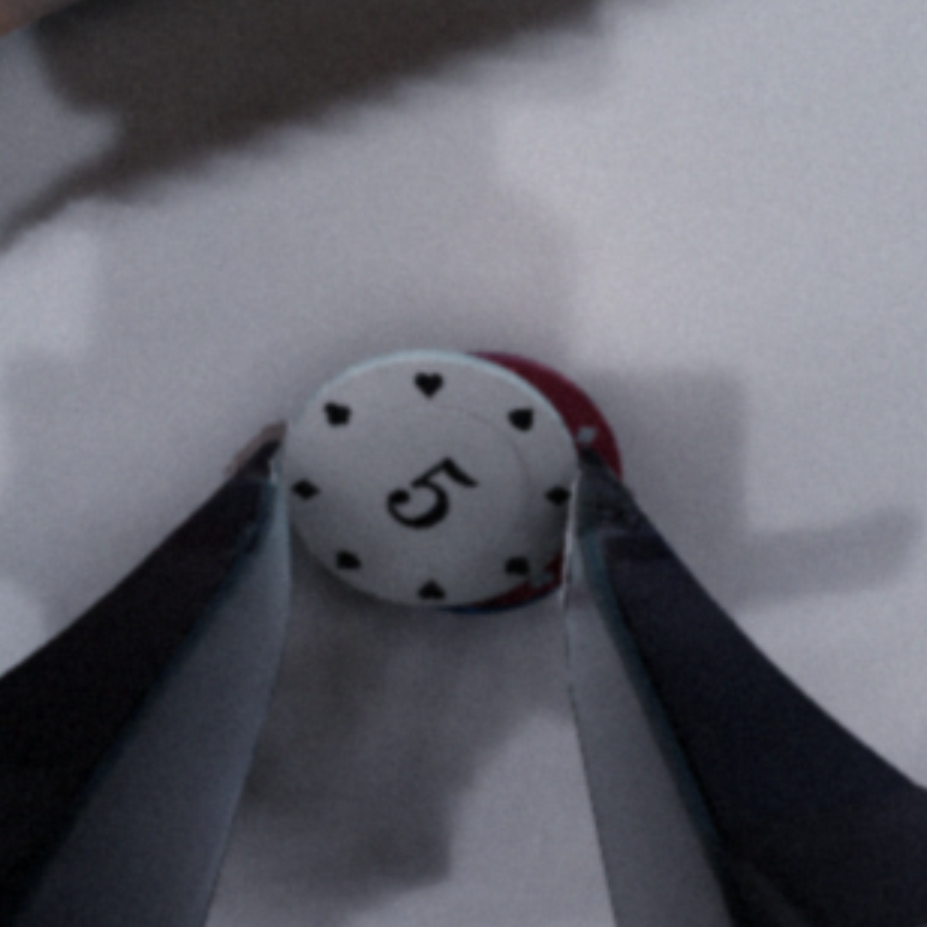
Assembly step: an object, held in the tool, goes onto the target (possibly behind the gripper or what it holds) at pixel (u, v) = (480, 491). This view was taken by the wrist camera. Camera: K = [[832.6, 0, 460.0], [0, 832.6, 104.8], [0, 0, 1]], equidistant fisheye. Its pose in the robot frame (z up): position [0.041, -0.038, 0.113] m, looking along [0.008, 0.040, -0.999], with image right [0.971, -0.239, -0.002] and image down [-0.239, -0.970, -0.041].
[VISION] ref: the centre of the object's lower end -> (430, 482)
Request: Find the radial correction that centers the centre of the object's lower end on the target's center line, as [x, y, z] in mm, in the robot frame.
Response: [5.9, -4.1, 0.0]
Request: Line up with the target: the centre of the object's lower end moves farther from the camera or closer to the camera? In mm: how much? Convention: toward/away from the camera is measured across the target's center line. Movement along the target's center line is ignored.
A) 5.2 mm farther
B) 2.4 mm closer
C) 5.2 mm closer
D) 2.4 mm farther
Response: D
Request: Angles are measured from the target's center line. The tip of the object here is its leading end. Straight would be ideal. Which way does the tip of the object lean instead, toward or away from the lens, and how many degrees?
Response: Toward the lens, 7°
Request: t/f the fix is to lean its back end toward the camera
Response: true
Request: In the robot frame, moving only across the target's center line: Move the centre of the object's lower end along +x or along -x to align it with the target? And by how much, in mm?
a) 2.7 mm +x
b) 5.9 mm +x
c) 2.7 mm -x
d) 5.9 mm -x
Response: b
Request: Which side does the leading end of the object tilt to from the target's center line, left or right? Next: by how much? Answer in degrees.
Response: 1° right
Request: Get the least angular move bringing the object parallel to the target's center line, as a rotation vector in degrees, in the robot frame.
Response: [-6, 3, 0]
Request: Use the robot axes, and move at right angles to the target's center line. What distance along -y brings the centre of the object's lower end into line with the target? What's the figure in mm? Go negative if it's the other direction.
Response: 4.1
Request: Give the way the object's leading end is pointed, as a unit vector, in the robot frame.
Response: [0.05, 0.11, -0.99]
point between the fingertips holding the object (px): (431, 474)
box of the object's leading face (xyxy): [285, 348, 578, 595]
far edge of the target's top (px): (477, 610)
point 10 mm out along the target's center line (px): (482, 523)
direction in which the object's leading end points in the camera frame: [0.03, -0.08, 1.00]
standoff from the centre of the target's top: 2.8 mm
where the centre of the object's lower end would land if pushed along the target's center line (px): (431, 474)
